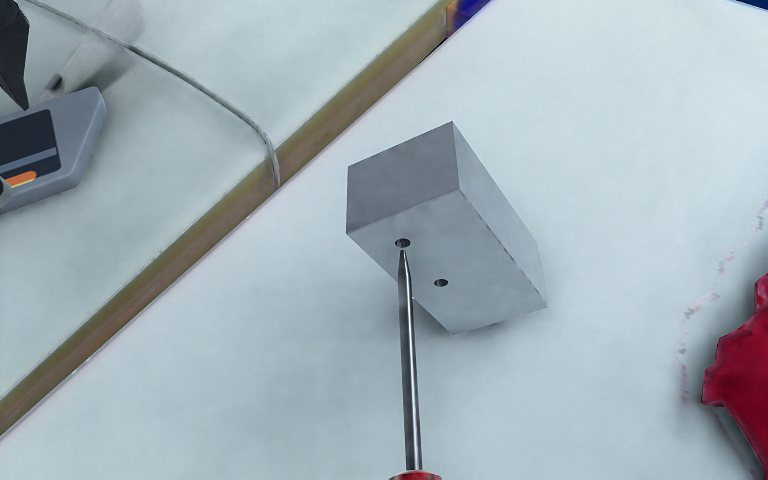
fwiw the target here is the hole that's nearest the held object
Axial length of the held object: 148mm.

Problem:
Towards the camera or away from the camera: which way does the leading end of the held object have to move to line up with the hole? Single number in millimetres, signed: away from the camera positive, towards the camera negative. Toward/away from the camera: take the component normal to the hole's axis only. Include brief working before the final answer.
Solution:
Leading end at (402, 251), hole at (402, 243)
Gap along the axis ≈ 3.1 mm
Pushed straight in, it lands at (402, 244)
Its miss has a component of 1.0 px away from the camera
Scale that way ≈ 1.75 px/mm
Offset = 1.0 / 1.75 = 0.6 mm
Final answer: -0.6
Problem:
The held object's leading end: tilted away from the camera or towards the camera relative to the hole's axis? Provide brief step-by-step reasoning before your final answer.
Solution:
If it were straight, the held object would be seen about 53° from end-on
It's seen about 57° from end-on
Its back end leans 57 - 53 = 4° away from the camera, so its leading end points towards the camera
Final answer: Towards
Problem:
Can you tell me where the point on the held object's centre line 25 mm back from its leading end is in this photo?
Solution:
(406, 316)
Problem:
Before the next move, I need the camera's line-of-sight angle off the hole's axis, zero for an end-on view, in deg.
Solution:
53
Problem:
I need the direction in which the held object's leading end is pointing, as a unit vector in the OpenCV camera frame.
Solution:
[-0.03, -0.83, 0.56]
